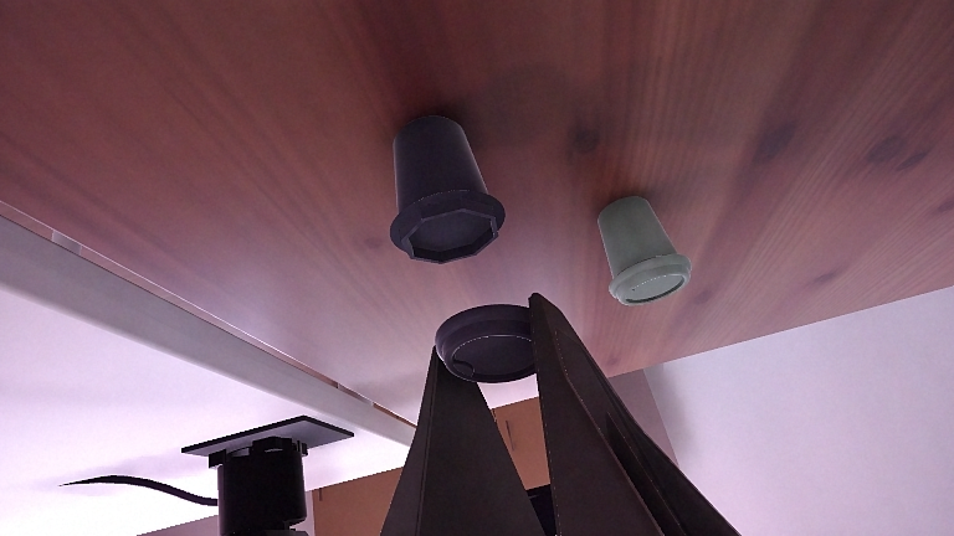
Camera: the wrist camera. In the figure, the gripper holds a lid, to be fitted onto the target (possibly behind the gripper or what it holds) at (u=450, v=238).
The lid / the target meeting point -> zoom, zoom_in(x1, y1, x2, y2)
zoom_in(320, 130, 610, 420)
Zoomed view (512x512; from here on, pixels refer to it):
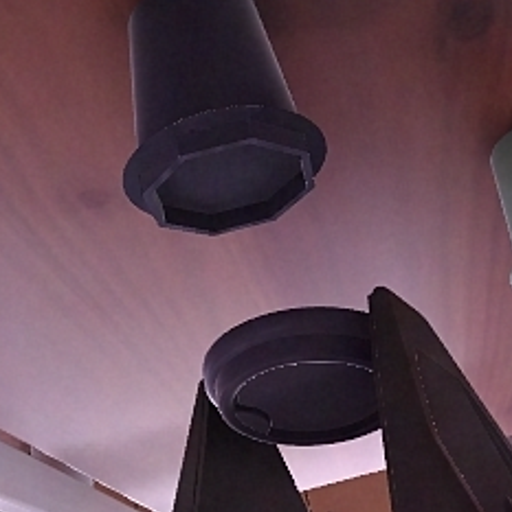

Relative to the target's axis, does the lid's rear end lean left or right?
Left

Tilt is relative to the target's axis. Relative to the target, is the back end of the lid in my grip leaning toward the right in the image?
No

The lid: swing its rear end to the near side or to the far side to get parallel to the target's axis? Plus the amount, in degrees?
Far side, 12°

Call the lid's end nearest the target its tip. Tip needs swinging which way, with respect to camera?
Toward the camera.

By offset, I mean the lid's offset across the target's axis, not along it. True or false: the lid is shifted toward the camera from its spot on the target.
False

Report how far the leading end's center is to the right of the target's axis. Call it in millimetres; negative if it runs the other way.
+6.2

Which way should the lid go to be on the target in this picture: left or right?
left
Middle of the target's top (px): (230, 191)
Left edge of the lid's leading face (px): (204, 377)
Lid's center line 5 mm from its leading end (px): (312, 392)
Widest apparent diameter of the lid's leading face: 215 px
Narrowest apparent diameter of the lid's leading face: 111 px
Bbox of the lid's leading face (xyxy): [202, 306, 418, 417]
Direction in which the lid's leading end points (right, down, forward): [-0.04, -0.78, 0.62]
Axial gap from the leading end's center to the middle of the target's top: 29.5 mm
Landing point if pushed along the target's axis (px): (273, 217)
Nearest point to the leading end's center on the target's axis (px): (266, 350)
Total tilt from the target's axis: 15°
